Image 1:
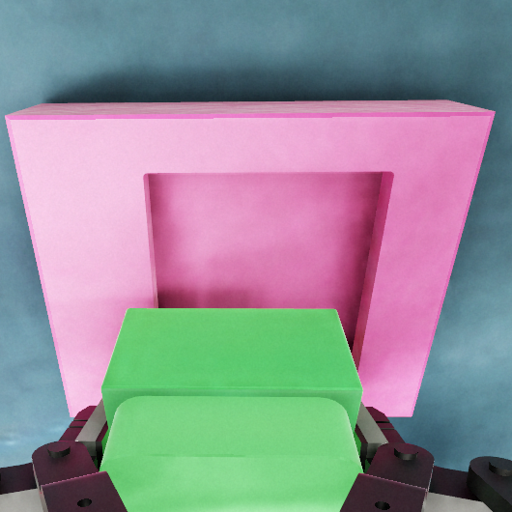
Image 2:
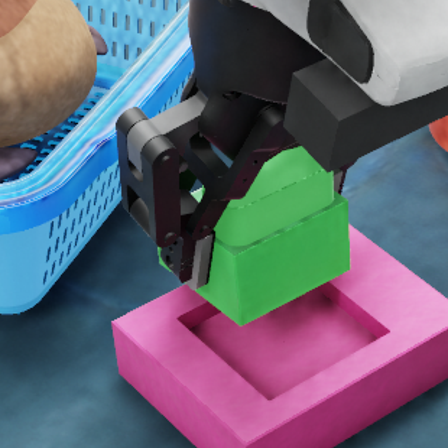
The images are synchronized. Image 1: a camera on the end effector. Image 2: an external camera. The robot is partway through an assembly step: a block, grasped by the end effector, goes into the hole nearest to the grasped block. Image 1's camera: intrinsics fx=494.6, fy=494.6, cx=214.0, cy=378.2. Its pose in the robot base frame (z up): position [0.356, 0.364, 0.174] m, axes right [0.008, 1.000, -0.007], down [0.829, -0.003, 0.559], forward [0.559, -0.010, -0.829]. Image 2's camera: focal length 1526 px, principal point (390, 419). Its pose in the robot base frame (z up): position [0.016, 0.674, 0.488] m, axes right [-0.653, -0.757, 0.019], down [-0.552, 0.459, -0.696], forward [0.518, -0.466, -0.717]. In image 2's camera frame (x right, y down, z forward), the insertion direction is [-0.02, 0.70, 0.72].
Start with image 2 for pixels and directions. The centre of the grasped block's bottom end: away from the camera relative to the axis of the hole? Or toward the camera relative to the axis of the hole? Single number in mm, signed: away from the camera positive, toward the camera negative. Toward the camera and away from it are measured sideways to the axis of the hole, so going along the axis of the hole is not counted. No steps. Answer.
+32

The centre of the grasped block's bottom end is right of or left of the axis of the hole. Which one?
Left

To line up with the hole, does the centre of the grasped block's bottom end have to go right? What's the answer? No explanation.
Yes

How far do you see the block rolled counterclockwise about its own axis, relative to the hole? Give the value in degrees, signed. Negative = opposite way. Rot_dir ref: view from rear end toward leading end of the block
0

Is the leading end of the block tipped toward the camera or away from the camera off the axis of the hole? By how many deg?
Toward, 4°

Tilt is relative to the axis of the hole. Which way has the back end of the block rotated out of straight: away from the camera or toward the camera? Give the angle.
Away from the camera, 4°

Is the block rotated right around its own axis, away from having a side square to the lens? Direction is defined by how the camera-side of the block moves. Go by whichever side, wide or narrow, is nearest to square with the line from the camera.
Yes

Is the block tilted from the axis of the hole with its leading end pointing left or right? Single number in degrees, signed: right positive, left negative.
+1
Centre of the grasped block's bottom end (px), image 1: (230, 390)
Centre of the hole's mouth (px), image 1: (262, 288)
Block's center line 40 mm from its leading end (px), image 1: (230, 484)
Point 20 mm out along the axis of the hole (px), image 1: (268, 318)
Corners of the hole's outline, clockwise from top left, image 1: (142, 173), (394, 171), (356, 379), (160, 380)
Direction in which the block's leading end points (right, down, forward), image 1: [0.03, -0.61, 0.79]
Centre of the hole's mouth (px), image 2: (283, 324)
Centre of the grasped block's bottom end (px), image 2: (254, 265)
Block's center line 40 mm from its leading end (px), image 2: (248, 191)
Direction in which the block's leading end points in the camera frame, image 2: [0.01, 0.74, 0.67]
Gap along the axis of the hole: 7 mm
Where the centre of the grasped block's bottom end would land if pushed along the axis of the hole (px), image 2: (255, 278)
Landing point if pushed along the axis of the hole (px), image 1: (229, 378)

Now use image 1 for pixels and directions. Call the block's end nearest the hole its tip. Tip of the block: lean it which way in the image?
Left

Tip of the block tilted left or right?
Right

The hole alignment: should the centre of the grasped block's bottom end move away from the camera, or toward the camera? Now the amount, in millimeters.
Toward, 32 mm

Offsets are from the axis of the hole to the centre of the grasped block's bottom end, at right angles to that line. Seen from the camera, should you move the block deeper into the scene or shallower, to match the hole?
Shallower
